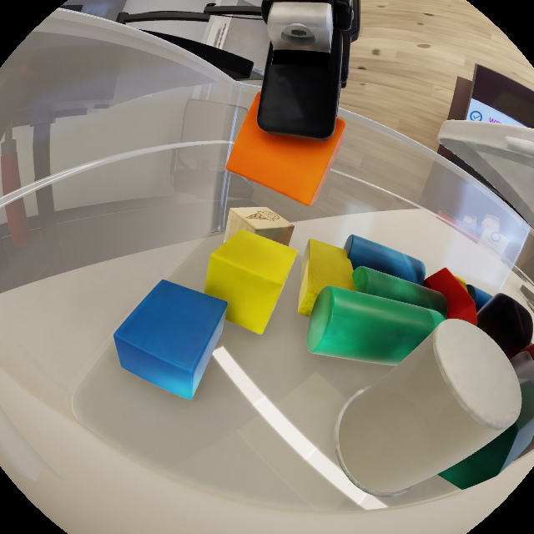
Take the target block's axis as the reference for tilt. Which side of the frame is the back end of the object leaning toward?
Right

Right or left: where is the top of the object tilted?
right

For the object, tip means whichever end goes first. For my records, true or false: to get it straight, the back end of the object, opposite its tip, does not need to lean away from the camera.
True
